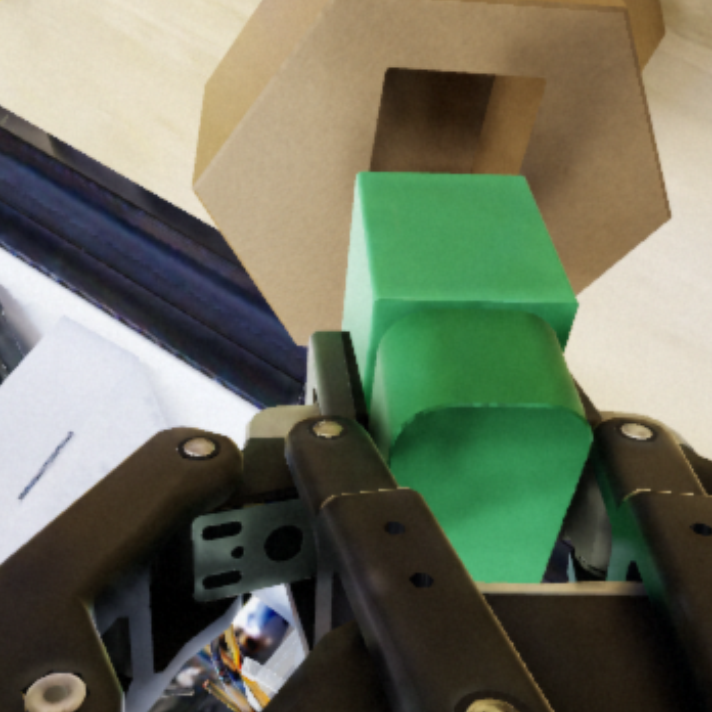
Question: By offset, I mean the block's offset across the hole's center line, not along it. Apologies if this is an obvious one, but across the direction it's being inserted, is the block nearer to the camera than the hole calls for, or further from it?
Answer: further
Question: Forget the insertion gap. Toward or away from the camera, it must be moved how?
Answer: Toward the camera
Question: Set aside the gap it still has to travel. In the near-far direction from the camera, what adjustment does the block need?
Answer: Move it nearer the camera.
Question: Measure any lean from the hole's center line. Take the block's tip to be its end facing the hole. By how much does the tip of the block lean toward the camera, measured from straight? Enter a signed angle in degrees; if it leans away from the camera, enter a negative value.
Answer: -4°
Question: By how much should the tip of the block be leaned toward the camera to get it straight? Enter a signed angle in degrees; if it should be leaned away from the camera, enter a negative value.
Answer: 4°
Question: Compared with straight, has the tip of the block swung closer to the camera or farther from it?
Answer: farther
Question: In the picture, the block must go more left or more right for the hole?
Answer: More right
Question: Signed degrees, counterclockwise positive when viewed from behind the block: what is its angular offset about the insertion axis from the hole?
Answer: +2
